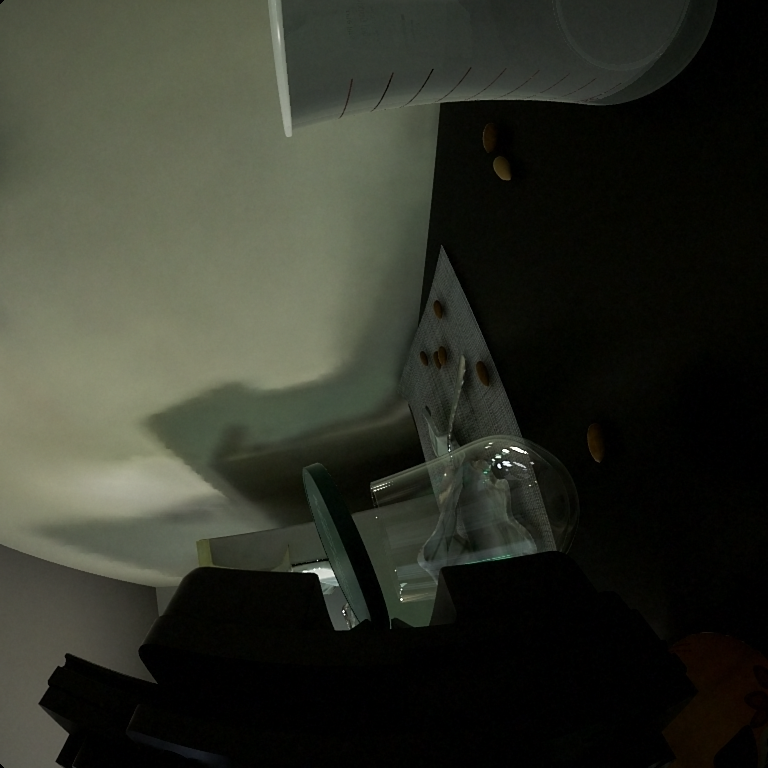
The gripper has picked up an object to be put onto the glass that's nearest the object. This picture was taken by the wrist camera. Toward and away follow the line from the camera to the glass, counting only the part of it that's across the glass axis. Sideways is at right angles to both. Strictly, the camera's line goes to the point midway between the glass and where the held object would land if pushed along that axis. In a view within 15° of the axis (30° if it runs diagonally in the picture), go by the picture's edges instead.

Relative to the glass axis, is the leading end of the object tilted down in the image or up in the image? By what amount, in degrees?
up, 9°

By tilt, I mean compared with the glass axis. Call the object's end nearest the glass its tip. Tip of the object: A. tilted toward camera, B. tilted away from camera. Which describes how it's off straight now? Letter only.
B

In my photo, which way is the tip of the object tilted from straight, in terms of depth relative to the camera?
Away from the camera

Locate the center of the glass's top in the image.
(384, 543)

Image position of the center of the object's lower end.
(348, 550)

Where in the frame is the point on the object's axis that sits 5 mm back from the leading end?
(338, 554)

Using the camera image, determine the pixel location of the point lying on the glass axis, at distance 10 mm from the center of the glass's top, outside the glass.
(366, 547)

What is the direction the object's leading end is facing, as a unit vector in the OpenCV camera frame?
[0.90, -0.25, 0.37]

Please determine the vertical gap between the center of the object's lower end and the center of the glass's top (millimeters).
18.6 mm

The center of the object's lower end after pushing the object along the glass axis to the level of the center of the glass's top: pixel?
(387, 541)

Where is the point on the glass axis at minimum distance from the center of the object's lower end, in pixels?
(351, 550)
